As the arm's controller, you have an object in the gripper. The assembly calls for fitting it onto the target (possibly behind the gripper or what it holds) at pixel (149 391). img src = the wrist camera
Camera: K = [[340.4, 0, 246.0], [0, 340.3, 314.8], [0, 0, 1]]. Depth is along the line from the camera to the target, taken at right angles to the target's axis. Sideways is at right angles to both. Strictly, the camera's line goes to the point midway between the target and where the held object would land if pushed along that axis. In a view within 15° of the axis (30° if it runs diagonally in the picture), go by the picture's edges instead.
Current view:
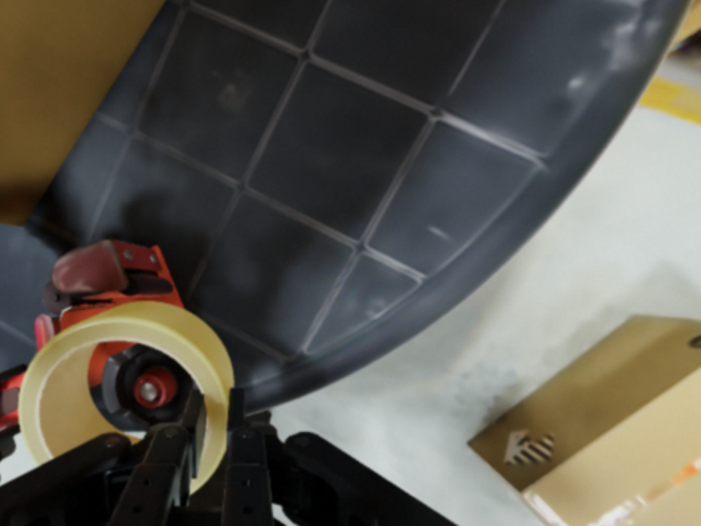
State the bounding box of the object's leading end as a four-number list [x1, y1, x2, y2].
[69, 300, 233, 455]

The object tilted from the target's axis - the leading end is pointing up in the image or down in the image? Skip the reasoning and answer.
up

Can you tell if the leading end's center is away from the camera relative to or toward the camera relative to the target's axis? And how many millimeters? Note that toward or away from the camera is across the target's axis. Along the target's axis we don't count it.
toward, 11.0 mm

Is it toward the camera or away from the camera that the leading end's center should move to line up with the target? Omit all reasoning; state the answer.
away

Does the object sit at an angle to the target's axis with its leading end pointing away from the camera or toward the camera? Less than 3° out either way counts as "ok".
away

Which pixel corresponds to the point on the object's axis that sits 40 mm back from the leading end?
(130, 412)

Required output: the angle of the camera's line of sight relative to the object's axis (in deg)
26°

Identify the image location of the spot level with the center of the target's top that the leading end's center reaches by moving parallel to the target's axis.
(159, 377)

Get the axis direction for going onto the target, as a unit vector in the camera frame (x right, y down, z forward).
[0.19, -0.08, 0.98]

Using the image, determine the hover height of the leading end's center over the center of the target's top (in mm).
10.3 mm

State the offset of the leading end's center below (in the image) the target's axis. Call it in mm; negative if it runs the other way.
-4.6

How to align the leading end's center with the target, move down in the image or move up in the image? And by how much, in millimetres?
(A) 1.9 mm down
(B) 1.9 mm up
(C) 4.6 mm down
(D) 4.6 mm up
C

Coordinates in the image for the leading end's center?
(151, 381)

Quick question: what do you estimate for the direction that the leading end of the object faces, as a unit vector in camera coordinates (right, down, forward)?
[-0.01, -0.19, 0.98]
